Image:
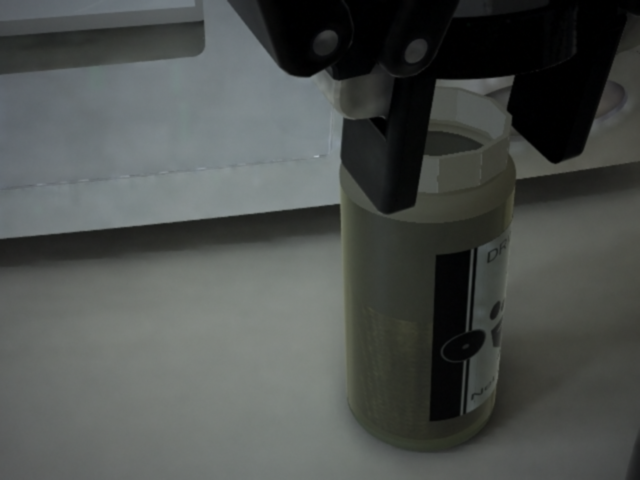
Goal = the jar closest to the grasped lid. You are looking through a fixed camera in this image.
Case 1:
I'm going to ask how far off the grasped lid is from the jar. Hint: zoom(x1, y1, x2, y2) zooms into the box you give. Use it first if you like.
zoom(250, 0, 640, 390)
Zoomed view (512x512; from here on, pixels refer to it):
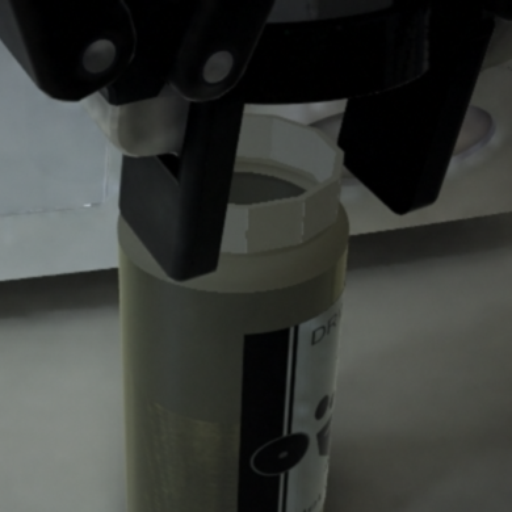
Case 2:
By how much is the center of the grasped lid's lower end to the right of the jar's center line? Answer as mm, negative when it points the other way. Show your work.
Leading end at x=290, y=62, jar at x=234, y=156
Gap along the axis ≈ 20.6 mm
Pushed straight on, it lands at x=284, y=176
Its miss has a component of 50.9 px right
Scale that way ≈ 5.79 px/mm
Offset = 50.9 / 5.79 = 8.8 mm
=> 8.8
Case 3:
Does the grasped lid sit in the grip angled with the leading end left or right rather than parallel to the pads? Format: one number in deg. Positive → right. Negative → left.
0
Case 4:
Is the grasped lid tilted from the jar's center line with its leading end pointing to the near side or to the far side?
near side
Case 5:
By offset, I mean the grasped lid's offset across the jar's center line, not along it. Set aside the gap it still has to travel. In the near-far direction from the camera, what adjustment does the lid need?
Move it farther from the camera.
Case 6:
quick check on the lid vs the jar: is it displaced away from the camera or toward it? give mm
toward the camera, 7.3 mm
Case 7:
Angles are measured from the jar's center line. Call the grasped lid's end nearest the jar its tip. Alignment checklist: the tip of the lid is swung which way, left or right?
right
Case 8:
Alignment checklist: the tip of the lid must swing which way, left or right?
left
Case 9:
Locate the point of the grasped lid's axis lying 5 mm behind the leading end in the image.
x=290, y=31
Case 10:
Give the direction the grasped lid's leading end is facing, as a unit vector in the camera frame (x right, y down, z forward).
[0.09, 0.88, 0.46]
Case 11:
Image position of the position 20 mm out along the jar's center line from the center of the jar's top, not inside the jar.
x=237, y=48
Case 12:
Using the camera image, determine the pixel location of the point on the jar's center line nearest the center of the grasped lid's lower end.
x=237, y=45
